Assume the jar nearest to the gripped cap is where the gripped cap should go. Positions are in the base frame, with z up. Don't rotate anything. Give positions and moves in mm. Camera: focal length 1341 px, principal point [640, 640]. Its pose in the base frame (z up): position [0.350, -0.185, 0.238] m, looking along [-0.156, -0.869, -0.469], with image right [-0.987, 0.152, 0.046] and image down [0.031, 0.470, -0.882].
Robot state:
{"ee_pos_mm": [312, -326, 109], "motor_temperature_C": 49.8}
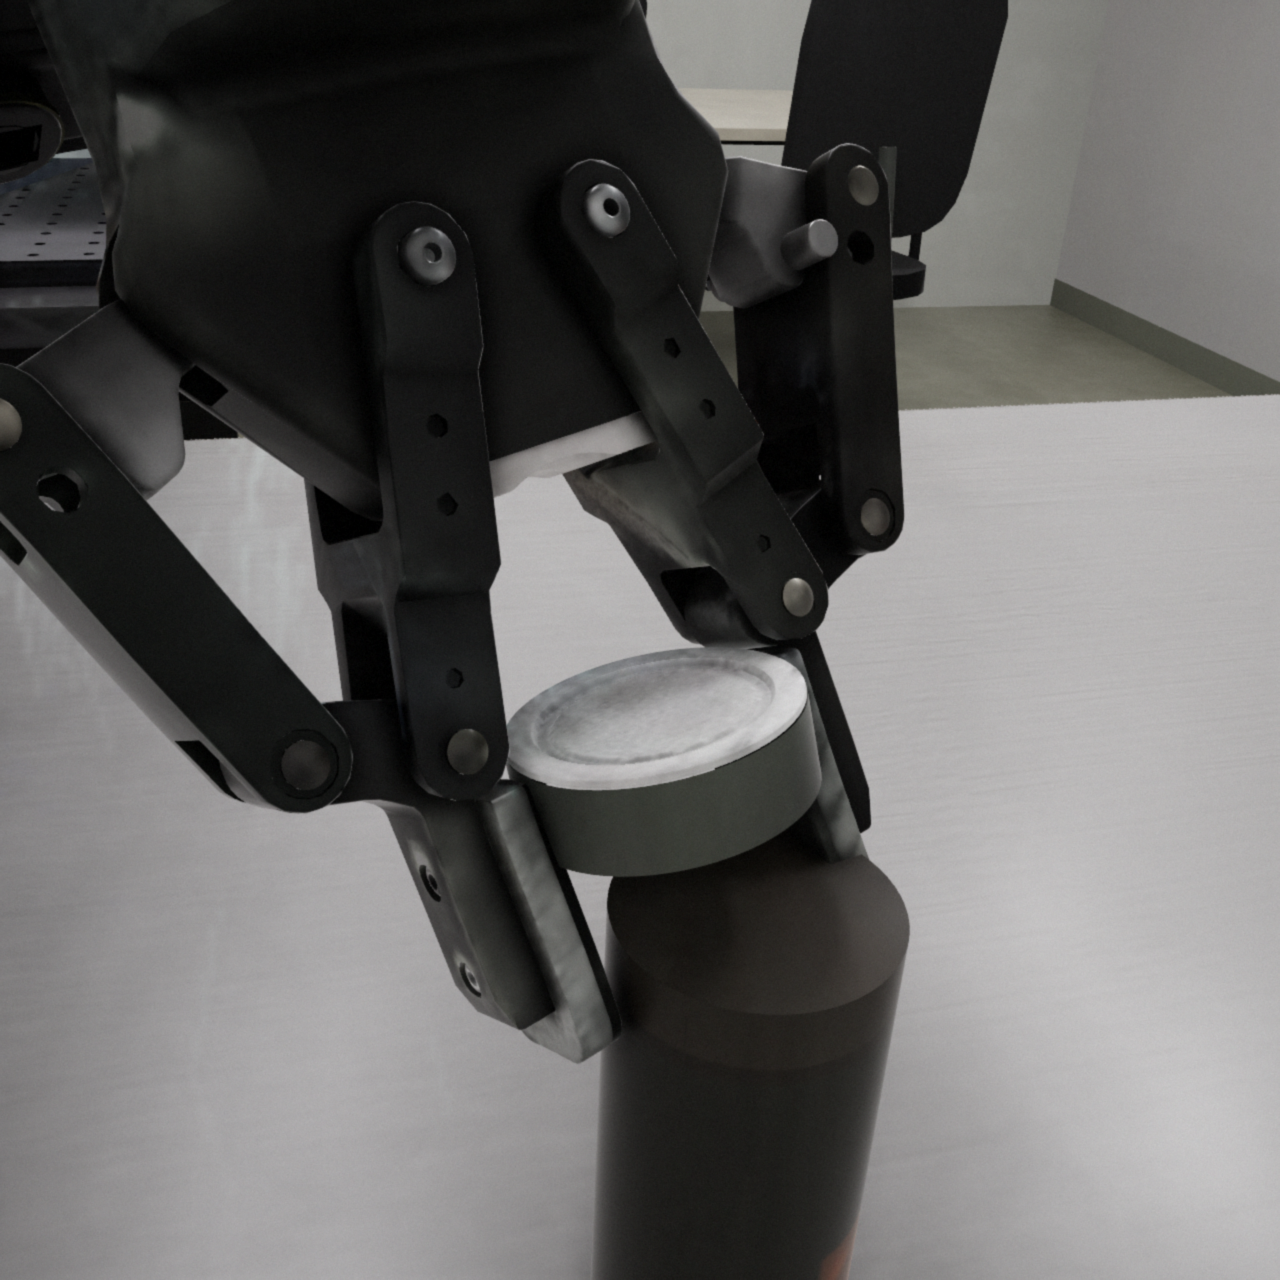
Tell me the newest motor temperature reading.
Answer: 49.8 C
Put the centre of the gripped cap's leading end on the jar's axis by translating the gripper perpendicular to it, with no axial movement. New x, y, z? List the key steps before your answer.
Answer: Now at [312, -326, 109]
Move by [-11, 9, 0]
x: 312 - 11 = 301
y: -326 + 9 = -317
z: 109 + 0 = 109
Final answer: [301, -317, 109]
